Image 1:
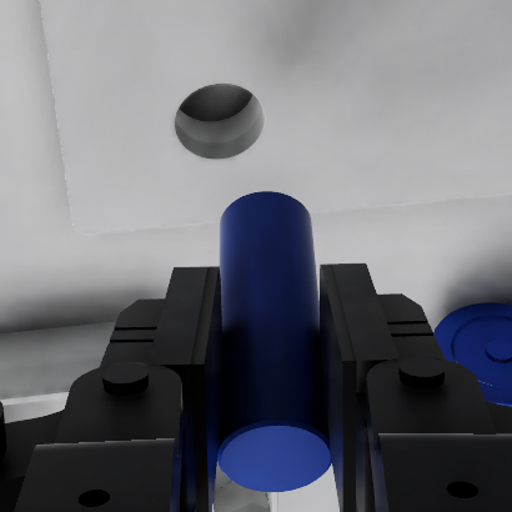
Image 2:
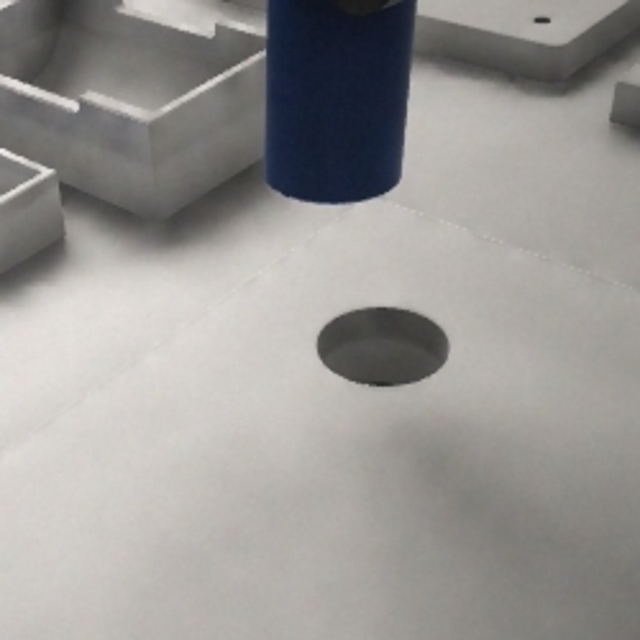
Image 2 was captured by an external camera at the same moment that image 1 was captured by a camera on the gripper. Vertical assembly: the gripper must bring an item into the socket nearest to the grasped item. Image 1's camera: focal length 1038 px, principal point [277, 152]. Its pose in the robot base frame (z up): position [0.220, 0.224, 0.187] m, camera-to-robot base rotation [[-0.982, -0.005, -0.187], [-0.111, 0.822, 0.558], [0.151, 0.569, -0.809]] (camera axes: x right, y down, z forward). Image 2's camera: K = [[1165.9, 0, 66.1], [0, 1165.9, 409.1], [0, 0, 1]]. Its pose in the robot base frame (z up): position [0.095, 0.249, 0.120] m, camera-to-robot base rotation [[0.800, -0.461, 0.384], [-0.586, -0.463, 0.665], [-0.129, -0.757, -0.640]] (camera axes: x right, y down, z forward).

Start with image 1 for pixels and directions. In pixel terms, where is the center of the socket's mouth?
[220, 122]
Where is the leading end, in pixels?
[265, 224]
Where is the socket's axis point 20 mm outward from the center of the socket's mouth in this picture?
[232, 183]
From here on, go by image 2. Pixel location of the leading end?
[331, 178]
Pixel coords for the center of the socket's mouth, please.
[382, 344]
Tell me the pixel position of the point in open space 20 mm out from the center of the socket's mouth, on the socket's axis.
[389, 216]
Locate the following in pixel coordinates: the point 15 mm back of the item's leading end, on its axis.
[338, 54]
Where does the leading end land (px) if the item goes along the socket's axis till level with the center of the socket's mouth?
[328, 349]
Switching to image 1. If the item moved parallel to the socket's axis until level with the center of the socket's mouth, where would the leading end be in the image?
[246, 141]
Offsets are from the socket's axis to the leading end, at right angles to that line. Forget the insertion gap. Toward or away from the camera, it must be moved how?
Toward the camera
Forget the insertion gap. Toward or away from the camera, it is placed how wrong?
Too far away from the camera
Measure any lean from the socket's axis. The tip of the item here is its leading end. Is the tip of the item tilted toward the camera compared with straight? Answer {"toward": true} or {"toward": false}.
{"toward": true}
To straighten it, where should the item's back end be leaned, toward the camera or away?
It should be leaned toward the camera.
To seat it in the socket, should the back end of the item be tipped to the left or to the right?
right
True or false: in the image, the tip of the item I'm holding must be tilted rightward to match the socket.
False
